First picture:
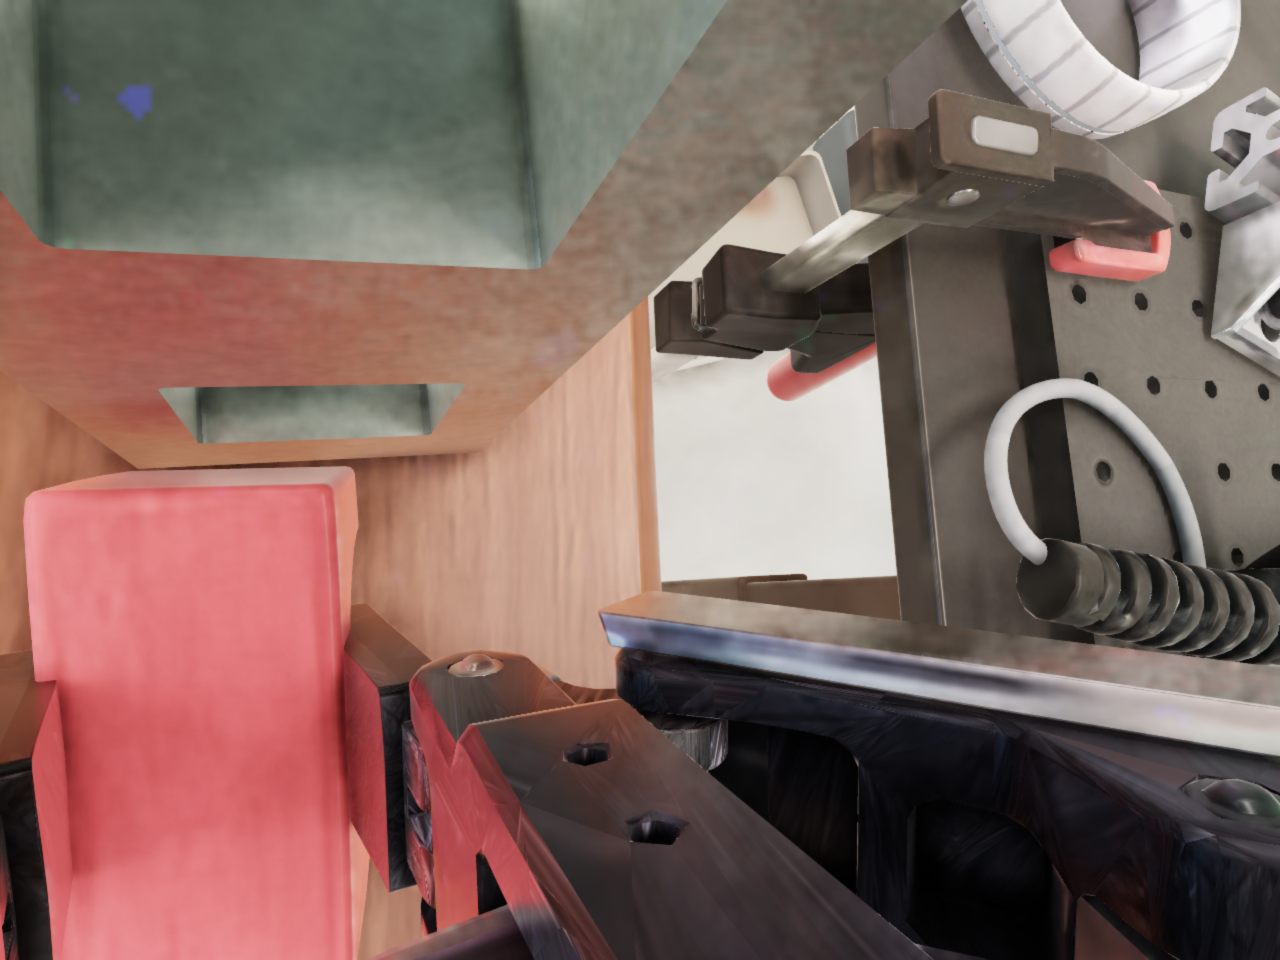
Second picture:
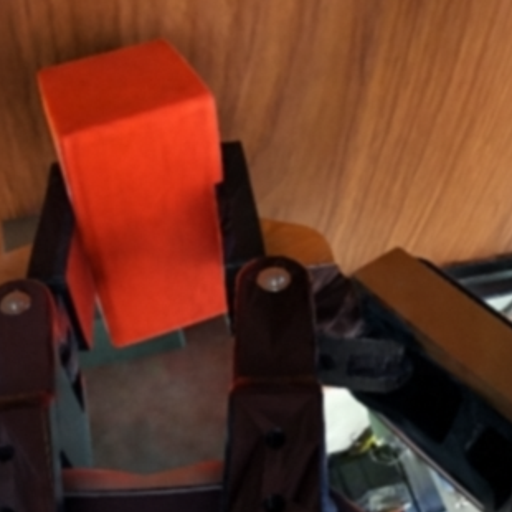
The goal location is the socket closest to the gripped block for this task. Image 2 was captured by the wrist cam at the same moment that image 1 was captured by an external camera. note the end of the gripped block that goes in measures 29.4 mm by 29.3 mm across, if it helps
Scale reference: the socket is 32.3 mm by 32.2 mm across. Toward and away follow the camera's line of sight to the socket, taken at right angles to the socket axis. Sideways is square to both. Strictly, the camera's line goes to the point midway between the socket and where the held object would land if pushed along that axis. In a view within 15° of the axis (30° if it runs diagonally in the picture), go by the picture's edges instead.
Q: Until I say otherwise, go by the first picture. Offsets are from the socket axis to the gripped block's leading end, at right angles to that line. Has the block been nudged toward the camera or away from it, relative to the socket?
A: Toward it

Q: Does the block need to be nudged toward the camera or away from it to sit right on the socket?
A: Away from it

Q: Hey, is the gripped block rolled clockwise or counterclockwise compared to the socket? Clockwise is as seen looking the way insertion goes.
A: counterclockwise

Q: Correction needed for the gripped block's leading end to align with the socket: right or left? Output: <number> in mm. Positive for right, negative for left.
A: 12.1

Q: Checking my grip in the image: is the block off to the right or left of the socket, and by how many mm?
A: Left, 12.1 mm

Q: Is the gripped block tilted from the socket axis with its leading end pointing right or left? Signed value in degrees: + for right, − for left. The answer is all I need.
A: 1

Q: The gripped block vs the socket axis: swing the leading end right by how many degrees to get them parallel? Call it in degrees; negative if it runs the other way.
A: -1

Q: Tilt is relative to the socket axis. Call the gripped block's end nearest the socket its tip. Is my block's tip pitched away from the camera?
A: No.

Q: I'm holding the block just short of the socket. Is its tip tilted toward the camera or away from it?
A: Toward the camera.

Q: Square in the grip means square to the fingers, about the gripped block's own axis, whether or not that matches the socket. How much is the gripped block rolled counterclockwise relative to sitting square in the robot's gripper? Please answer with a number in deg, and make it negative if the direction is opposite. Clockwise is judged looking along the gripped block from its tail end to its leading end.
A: 17
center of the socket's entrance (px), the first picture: x=321, y=416
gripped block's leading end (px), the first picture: x=218, y=474
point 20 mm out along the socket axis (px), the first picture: x=332, y=569
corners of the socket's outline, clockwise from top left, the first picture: x=154, y=387, x=466, y=383, x=431, y=435, x=198, y=444
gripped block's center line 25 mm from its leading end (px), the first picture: x=229, y=675
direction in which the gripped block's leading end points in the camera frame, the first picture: [-0.01, -1.00, -0.09]
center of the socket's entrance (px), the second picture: x=111, y=306
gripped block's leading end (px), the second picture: x=156, y=290
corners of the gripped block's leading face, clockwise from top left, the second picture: x=85, y=269, x=191, y=236, x=235, y=311, x=114, y=352
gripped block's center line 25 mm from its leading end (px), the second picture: x=142, y=216
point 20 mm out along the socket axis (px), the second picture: x=97, y=267
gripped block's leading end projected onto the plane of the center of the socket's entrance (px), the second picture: x=159, y=304
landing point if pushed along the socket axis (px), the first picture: x=215, y=414
